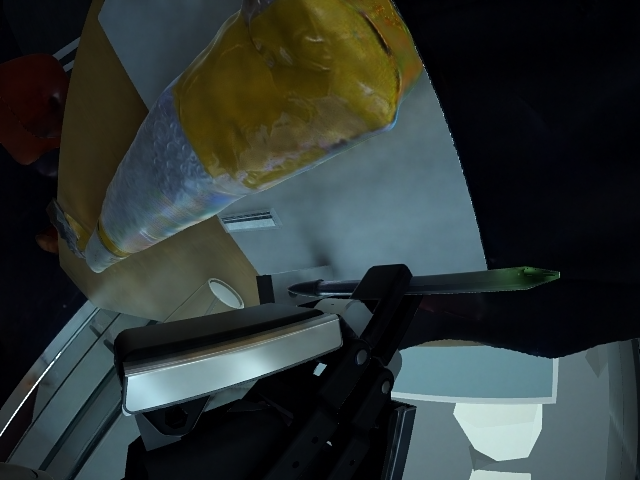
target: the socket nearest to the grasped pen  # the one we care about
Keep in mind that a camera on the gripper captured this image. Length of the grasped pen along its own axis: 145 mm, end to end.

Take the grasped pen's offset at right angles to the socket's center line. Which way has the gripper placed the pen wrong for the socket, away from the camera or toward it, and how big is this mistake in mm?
Toward the camera, 7.7 mm.
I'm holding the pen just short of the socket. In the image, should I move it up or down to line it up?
down
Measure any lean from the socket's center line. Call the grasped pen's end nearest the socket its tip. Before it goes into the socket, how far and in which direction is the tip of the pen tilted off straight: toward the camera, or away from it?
7° away from the camera
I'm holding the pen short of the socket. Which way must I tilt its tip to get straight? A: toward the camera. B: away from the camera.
A
